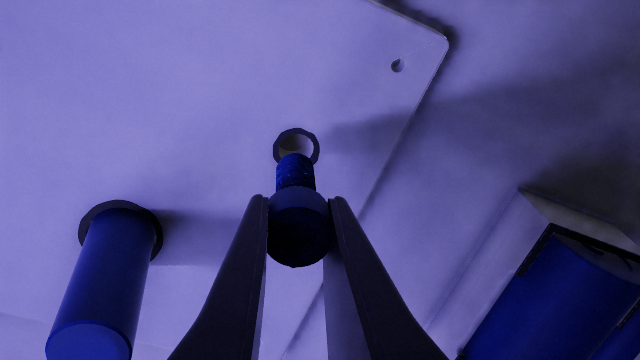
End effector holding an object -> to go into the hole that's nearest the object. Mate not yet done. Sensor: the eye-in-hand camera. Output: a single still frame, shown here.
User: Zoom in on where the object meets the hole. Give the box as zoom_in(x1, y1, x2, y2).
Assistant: zoom_in(200, 70, 400, 270)
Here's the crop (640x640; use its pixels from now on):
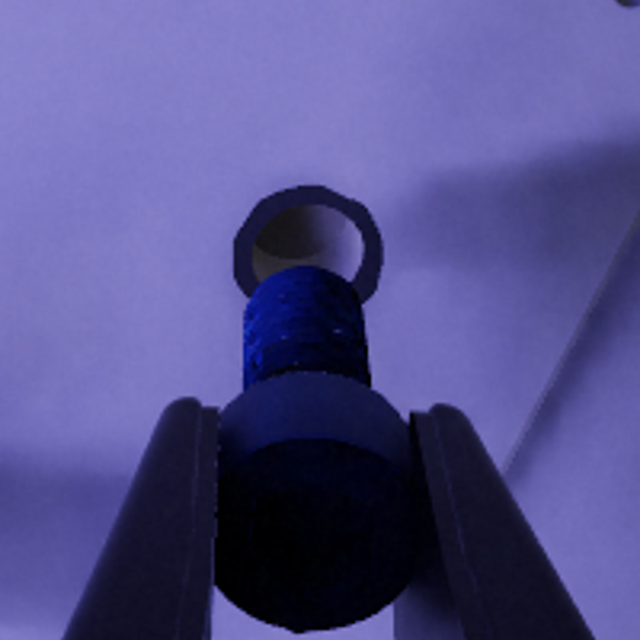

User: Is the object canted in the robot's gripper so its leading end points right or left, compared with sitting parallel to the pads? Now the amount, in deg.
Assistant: Right, 1 degree

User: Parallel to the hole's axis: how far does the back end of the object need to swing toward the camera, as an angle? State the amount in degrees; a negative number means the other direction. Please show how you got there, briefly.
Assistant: If it were straight, the object would be seen about 27° from end-on
It's seen about 26° from end-on
Its back end leans 27 - 26 = 1° toward the camera, so its leading end points away from the camera
=> -1

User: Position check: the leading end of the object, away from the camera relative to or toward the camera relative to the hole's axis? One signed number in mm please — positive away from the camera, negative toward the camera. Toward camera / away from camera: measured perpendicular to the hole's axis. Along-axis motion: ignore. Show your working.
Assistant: Leading end at (304, 316), hole at (308, 257)
Gap along the axis ≈ 17.0 mm
Pushed straight in, it lands at (278, 218)
Its miss has a component of 45.0 px toward the camera
Scale that way ≈ 11.87 px/mm
Offset = 45.0 / 11.87 = 3.8 mm
=> -3.8

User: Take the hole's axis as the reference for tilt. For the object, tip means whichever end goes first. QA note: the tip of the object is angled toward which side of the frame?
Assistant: Right
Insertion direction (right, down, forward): [-0.15, -0.46, 0.88]
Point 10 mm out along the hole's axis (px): (324, 313)
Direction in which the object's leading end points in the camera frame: [-0.04, -0.45, 0.89]
